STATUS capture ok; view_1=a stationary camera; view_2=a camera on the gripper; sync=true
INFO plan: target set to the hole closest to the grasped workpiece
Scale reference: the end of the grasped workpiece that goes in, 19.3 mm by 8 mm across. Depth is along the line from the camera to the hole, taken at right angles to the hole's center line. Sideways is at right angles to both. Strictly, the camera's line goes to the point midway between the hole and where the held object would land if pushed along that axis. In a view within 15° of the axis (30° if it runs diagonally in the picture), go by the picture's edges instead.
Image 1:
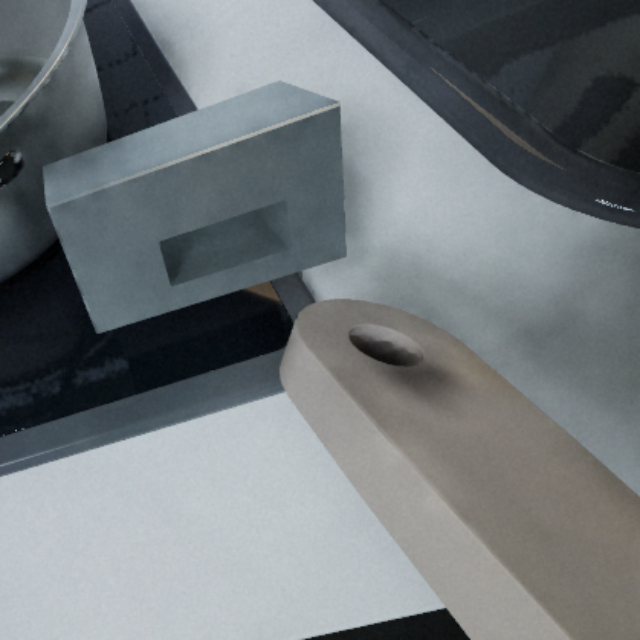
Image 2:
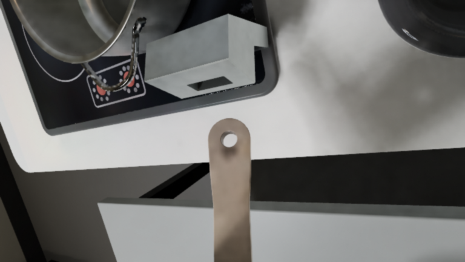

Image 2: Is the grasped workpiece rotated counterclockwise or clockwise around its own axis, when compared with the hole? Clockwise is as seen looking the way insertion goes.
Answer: clockwise
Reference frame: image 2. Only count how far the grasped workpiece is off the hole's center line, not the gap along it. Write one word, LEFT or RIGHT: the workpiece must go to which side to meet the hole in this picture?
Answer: LEFT
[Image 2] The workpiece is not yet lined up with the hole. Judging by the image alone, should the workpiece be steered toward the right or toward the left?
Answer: Toward the left
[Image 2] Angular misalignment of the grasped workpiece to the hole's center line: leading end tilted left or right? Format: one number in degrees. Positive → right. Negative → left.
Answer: -1
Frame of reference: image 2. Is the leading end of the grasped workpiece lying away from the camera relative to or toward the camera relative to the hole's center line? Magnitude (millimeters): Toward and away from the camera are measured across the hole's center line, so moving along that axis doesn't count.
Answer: away, 1.5 mm
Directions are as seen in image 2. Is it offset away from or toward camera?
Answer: Away
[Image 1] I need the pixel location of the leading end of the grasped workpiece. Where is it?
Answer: x=329, y=322
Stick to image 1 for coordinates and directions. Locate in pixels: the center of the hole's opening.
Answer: x=225, y=245
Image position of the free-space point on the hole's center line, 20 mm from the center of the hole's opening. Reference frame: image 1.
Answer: x=281, y=316
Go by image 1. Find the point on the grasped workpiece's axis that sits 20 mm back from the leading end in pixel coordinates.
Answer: x=437, y=439
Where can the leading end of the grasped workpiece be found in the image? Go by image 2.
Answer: x=229, y=120
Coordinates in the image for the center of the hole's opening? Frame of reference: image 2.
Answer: x=209, y=84
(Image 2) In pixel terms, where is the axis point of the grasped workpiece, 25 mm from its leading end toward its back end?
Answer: x=230, y=174
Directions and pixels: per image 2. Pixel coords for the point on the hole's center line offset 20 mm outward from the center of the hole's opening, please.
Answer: x=209, y=125
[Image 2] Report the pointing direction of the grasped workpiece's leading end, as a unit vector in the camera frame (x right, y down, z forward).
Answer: [-0.03, -0.98, 0.20]
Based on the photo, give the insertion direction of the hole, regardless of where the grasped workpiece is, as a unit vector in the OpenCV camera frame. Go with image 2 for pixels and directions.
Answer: [-0.01, -0.98, 0.21]
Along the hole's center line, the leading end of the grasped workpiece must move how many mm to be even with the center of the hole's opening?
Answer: 17.3 mm
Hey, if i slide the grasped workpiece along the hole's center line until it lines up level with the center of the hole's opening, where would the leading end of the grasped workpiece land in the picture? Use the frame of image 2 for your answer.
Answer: x=229, y=85
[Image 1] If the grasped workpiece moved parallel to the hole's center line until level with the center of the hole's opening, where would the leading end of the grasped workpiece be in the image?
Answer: x=274, y=261
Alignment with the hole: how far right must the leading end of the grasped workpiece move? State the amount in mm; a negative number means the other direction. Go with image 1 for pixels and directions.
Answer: -4.2
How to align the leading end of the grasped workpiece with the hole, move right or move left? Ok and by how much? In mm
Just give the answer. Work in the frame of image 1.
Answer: left, 4.2 mm
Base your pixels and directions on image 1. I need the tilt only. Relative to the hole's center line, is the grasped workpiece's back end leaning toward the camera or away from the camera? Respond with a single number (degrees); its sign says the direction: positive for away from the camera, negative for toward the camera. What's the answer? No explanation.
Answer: +1
